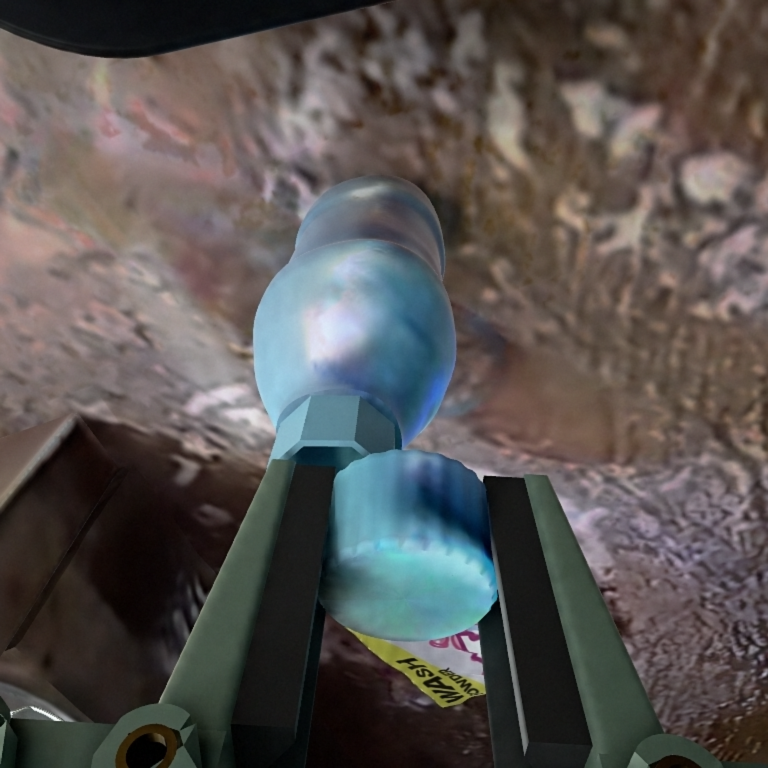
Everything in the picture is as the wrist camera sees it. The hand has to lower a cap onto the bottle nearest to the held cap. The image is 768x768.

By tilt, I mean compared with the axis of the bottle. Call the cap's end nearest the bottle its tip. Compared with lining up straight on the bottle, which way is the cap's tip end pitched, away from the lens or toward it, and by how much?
Toward the lens, 9.5°

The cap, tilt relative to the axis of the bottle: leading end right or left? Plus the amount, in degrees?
0.3 deg left

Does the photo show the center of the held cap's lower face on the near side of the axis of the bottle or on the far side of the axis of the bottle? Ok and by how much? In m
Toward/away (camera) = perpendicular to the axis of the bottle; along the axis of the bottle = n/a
0.002 m to the near side

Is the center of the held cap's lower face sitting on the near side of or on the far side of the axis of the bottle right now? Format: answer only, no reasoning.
Near side

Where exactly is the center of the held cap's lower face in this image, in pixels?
(407, 505)

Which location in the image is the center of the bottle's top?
(330, 491)

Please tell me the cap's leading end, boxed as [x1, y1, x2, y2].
[324, 447, 490, 553]

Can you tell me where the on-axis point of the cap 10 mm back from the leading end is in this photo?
(406, 550)

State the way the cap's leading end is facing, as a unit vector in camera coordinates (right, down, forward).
[0.04, -0.65, 0.76]

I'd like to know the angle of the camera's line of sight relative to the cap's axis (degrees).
51.4

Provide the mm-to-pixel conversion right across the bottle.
5.0

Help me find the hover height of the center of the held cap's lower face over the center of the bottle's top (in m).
0.004

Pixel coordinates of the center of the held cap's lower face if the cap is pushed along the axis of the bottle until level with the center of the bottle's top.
(407, 490)

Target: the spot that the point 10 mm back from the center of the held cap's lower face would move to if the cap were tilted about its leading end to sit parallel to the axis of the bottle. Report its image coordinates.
(407, 543)
